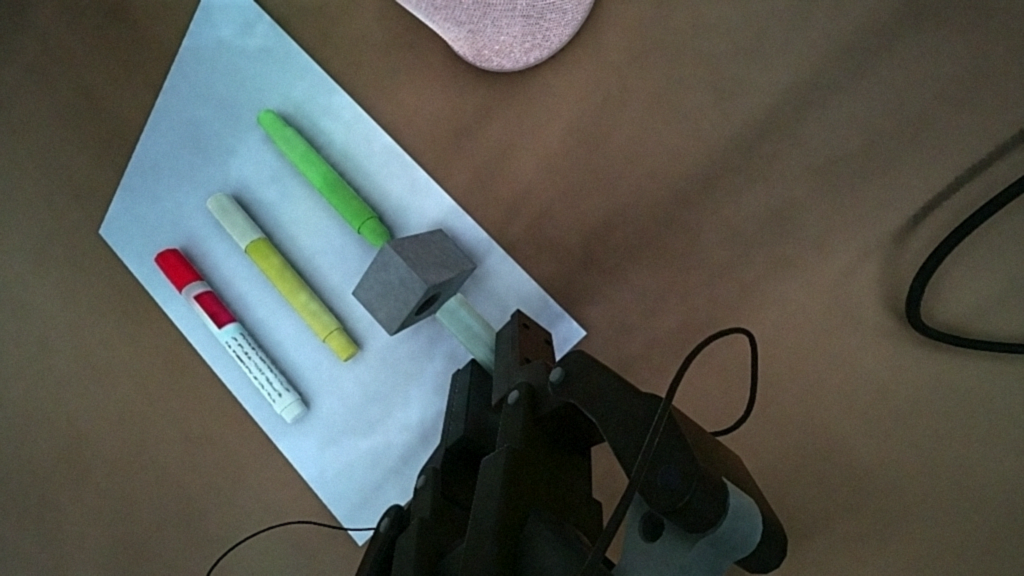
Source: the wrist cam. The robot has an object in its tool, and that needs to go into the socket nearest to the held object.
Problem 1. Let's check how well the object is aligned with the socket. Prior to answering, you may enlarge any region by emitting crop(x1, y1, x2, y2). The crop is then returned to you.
crop(400, 250, 530, 380)
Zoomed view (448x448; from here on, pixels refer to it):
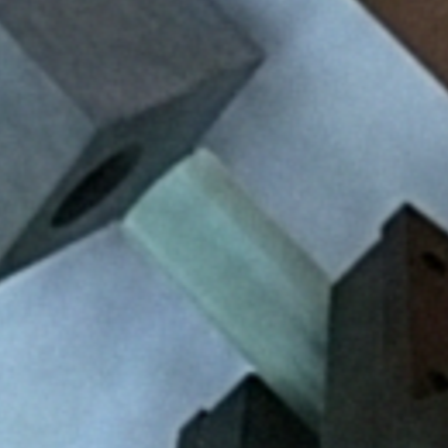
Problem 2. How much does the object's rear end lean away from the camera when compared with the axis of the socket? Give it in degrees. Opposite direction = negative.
2.0
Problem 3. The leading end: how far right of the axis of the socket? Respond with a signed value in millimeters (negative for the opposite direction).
6
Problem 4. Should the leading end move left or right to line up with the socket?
Left
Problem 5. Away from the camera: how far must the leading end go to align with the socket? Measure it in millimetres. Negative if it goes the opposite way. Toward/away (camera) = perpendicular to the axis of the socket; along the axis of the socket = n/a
10
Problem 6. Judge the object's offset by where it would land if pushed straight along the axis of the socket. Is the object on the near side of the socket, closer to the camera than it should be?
Yes
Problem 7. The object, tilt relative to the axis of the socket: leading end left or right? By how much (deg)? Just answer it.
Left, 0.3°
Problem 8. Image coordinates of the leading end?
[163, 188]
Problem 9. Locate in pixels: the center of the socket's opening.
[98, 185]
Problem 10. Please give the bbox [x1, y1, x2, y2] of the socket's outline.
[50, 142, 144, 228]
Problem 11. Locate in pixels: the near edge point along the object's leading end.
[157, 181]
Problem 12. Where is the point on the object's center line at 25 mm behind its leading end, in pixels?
[297, 328]
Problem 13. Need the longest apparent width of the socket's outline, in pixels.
125 px
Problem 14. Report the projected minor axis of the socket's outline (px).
28 px
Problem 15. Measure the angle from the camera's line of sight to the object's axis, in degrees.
80.6°
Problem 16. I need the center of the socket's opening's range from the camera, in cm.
20.7 cm
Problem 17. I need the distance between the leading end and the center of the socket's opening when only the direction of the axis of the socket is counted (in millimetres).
8 mm
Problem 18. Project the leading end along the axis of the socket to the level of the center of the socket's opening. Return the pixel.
[119, 142]
